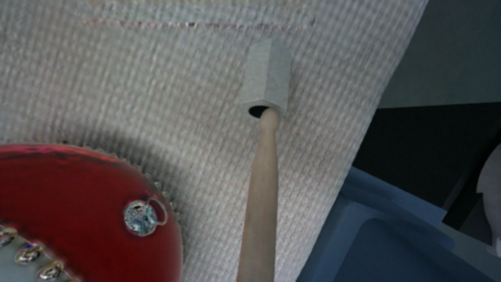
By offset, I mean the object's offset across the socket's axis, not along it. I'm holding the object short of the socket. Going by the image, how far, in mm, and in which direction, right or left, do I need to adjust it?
5.7 mm, left
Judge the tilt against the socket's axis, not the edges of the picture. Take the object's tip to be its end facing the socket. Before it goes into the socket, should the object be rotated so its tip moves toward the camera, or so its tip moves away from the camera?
It should be rotated so its tip moves toward the camera.
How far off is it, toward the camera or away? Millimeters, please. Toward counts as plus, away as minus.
+6.5 mm
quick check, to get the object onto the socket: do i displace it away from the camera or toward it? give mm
away from the camera, 6.5 mm
